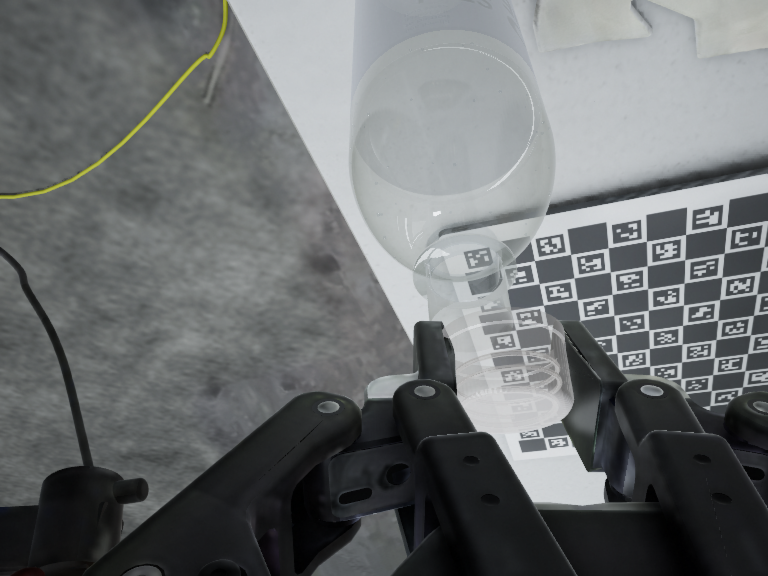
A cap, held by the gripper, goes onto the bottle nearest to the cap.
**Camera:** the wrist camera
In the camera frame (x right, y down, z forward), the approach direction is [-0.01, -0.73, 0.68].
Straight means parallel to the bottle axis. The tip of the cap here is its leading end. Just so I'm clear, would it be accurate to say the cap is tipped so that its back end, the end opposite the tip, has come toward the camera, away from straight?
No
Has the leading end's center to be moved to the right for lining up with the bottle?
No
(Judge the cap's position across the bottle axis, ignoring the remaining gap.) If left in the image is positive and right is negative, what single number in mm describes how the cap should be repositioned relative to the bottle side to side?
+7.0 mm
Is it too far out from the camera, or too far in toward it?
Too far in toward the camera, 13.0 mm.
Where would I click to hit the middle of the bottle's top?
x=465, y=278
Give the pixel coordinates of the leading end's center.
x=500, y=338
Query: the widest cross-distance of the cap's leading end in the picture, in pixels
127
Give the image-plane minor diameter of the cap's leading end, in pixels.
58
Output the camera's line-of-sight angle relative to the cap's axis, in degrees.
63
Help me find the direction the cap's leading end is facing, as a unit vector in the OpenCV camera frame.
[0.00, -0.85, 0.53]
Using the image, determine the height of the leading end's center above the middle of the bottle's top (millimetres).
34.2
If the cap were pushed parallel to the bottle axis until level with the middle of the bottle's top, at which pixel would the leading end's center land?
x=484, y=243
